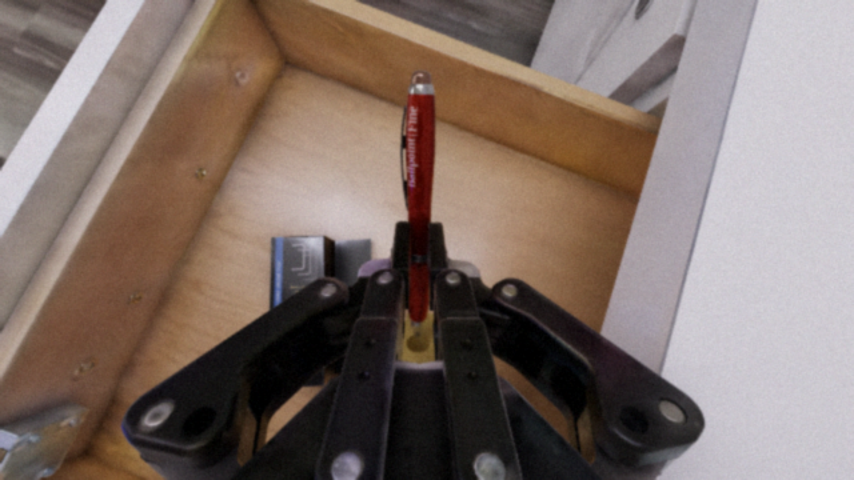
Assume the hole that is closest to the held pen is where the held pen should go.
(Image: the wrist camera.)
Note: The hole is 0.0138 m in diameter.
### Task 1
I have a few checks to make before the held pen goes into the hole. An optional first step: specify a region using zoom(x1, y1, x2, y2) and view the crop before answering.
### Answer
zoom(340, 260, 480, 400)
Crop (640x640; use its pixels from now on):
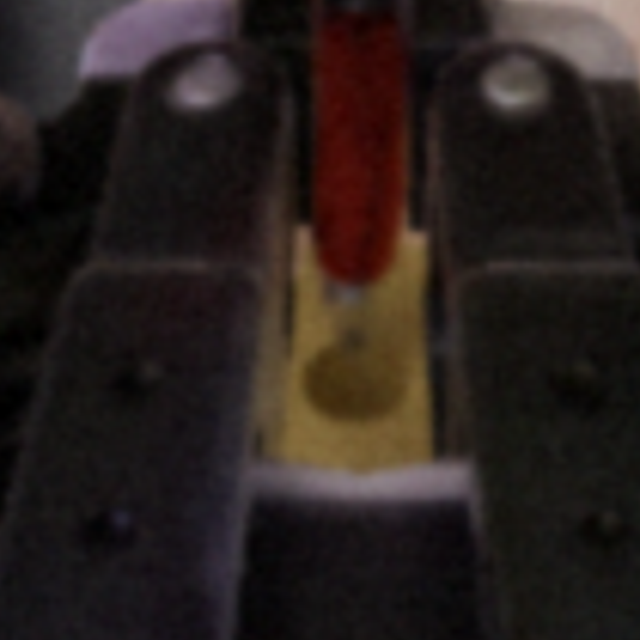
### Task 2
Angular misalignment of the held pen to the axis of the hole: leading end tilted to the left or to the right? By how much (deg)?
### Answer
Right, 1°
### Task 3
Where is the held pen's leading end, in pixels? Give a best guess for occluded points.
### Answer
(355, 352)
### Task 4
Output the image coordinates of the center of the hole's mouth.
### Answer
(356, 380)
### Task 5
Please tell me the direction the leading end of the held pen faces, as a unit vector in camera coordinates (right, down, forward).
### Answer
[-0.02, 0.90, 0.43]
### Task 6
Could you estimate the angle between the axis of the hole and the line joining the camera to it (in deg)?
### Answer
44°
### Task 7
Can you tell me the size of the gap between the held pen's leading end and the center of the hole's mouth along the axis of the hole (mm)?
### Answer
1 mm
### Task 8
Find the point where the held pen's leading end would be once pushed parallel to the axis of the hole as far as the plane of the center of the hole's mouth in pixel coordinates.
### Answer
(355, 360)
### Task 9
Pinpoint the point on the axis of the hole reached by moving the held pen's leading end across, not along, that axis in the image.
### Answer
(356, 372)
